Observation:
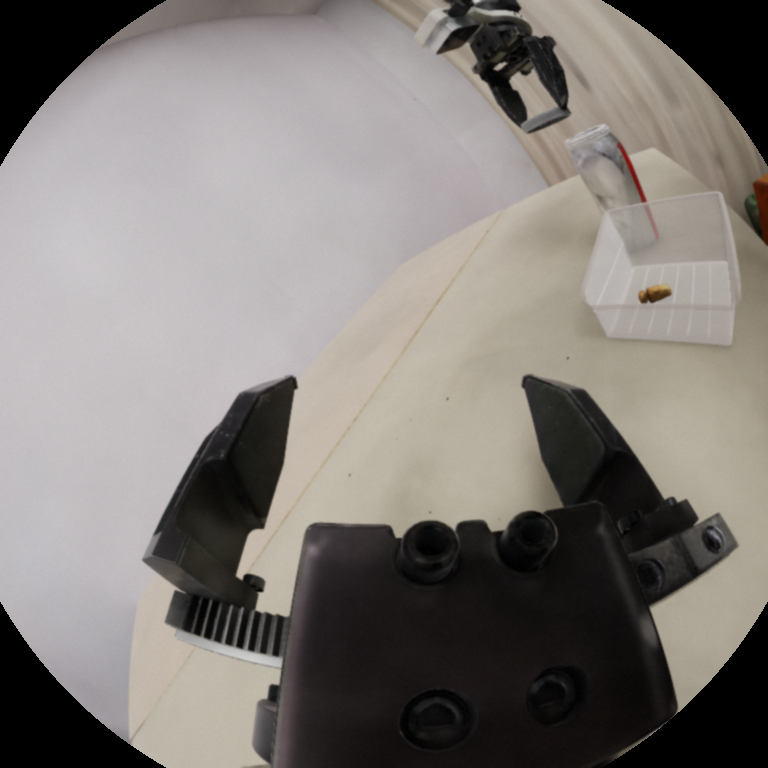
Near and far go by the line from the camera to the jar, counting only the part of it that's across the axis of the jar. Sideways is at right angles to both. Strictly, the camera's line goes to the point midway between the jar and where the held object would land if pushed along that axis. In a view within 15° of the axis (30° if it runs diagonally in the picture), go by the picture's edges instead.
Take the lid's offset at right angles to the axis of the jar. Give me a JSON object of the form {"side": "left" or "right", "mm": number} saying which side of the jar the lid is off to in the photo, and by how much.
{"side": "left", "mm": 26}

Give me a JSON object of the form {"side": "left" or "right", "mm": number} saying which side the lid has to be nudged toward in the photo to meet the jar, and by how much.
{"side": "right", "mm": 26}

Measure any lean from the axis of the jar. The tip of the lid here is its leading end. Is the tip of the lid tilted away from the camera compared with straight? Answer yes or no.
no

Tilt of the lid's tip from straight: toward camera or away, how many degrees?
Toward, 5.3°

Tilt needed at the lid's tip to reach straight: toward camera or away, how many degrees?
Away, 5.3°

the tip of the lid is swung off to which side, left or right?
left

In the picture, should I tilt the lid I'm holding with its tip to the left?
No

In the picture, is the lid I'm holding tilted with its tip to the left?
Yes
